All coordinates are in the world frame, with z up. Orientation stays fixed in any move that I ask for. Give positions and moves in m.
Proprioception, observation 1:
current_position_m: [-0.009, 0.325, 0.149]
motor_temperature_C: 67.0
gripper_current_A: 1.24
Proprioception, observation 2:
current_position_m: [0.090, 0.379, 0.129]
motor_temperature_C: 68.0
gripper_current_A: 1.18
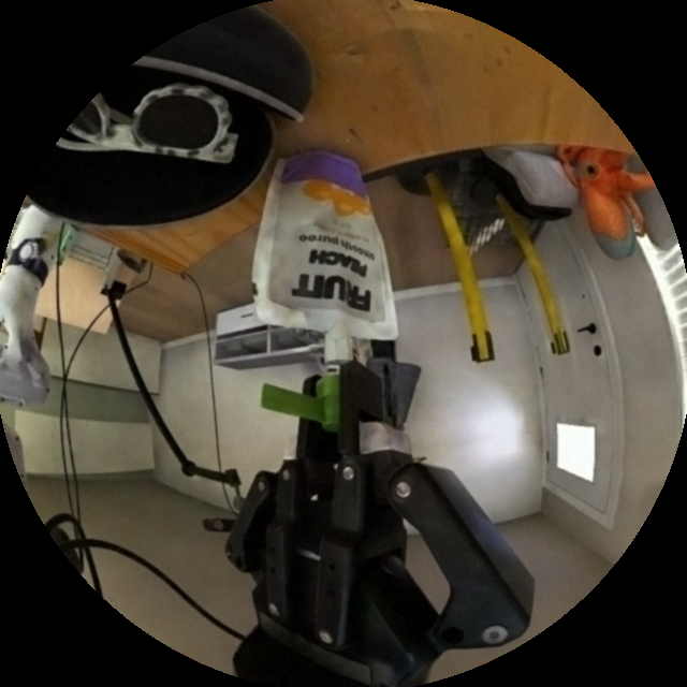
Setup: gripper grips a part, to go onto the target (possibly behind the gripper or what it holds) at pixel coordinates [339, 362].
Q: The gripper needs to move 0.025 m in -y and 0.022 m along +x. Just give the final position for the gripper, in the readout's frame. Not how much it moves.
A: [0.112, 0.354, 0.129]
